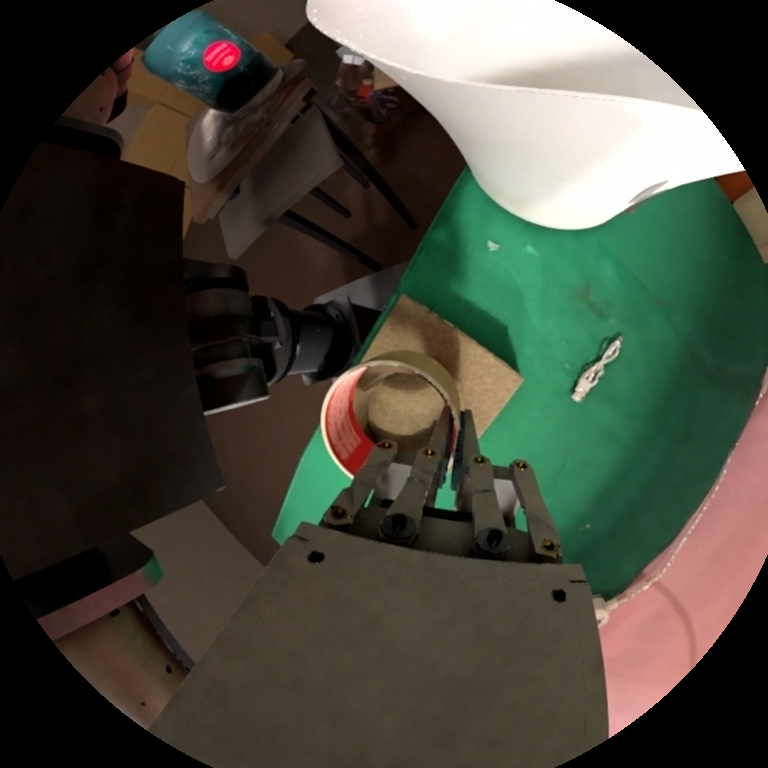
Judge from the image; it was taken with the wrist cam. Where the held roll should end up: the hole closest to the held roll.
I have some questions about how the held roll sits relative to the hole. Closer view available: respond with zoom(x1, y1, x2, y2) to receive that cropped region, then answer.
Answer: zoom(350, 300, 580, 530)
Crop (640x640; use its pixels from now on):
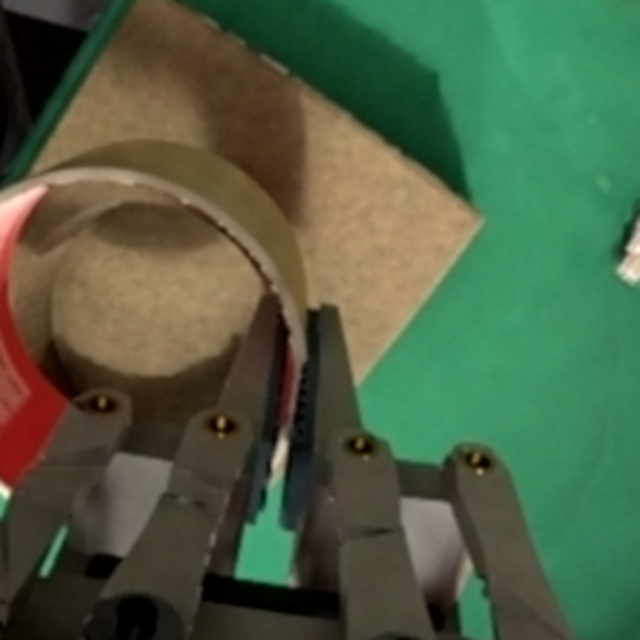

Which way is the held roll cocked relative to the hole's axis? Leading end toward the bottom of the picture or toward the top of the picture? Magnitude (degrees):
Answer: 5.8° up

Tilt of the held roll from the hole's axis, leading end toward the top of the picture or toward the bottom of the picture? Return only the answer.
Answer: up

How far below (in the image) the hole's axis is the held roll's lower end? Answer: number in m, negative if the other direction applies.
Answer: -0.0196

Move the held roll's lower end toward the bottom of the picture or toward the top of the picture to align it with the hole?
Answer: down

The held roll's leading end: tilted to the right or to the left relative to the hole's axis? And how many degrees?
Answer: 7.7° left

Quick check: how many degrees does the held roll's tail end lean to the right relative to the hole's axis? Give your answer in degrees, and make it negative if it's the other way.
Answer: 7.7

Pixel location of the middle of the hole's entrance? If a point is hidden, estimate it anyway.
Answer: (137,344)

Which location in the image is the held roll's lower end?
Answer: (148,297)

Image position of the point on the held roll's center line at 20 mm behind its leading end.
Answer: (132,322)

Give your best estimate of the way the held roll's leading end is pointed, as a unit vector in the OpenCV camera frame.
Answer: [0.25, -0.22, 0.94]

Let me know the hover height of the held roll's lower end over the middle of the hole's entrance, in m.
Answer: 0.0243

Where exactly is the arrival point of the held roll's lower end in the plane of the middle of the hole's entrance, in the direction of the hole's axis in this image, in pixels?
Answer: (175,281)

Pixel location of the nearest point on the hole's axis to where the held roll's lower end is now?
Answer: (107,366)
